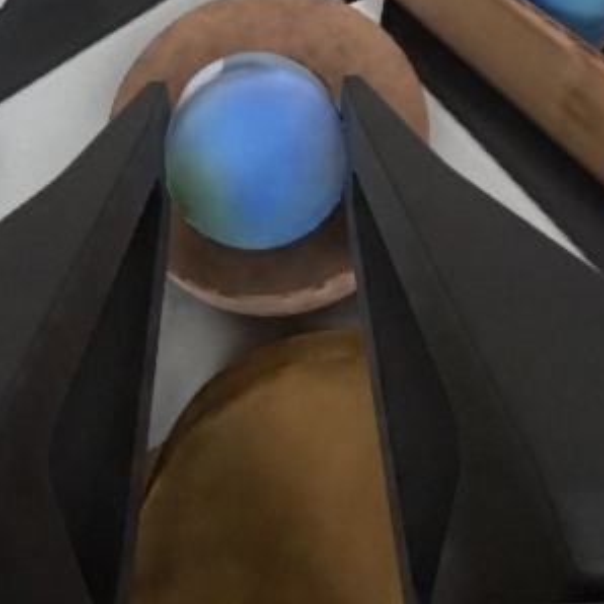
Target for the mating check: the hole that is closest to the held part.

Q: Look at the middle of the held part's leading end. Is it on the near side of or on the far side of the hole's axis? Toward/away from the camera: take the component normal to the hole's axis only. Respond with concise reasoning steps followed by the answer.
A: Lower end at (254, 136), hole at (264, 122)
Gap along the axis ≈ 14.0 mm
Pushed straight in, it lands at (264, 164)
Its miss has a component of 39.8 px to the near side
Scale that way ≈ 5.1 px/mm
Offset = 39.8 / 5.1 = 7.8 mm
So: near side
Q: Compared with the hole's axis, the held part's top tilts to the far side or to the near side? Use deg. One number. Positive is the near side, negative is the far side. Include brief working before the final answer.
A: Lower end at (254, 136)
10 mm back along its center line: (257, 155)
If it were straight, that would be at (246, 111)
The difference has a component of 38.5 px to the near side
At about 6.06 px/mm, that's 38.5 / 6.06 = 6.4 mm
Its top leans asin(6.4 / 10) = 40° that way, so its lower end points to the far side
So: 40
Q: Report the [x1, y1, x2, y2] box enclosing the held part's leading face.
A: [168, 51, 339, 219]
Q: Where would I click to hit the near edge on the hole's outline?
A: (288, 196)
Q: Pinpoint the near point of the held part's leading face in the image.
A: (284, 213)
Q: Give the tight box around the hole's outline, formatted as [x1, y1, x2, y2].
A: [188, 54, 341, 200]
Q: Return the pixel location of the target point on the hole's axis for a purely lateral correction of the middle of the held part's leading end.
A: (254, 91)
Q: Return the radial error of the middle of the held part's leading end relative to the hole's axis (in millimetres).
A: 8.1
